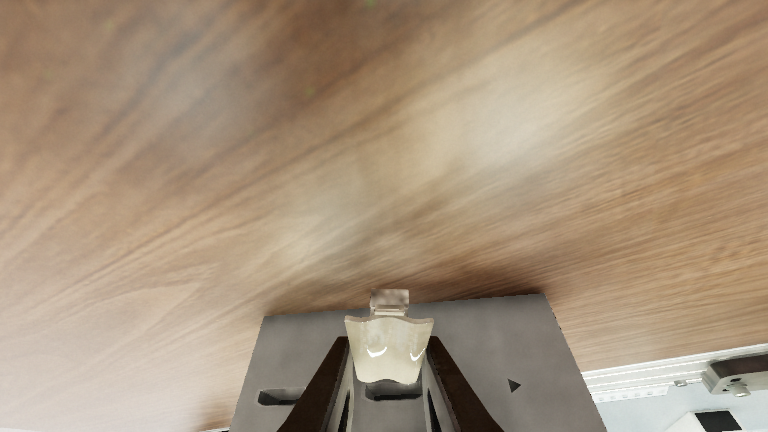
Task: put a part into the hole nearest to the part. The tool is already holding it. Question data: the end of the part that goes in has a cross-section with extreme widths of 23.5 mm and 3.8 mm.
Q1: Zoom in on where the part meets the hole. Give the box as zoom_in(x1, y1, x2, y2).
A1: zoom_in(280, 260, 440, 420)
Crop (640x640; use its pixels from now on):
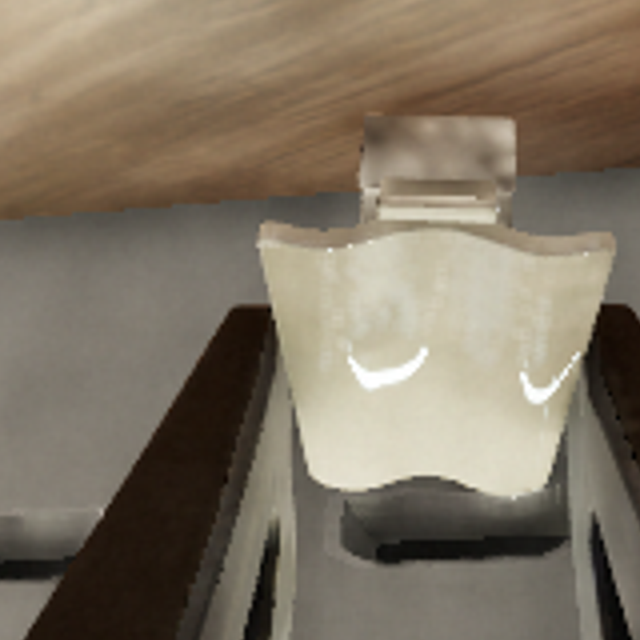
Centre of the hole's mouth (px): [455, 524]
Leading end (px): [427, 477]
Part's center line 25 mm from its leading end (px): [431, 391]
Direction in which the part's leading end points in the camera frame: [0.00, 0.71, 0.71]
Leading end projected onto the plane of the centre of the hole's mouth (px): [453, 525]
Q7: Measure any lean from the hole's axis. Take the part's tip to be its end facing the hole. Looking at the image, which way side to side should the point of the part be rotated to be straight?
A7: Right
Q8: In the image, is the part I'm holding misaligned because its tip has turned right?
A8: No
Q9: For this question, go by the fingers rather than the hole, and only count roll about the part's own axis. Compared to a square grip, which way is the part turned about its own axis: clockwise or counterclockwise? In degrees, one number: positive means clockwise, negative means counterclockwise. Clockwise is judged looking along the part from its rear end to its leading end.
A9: 2.0
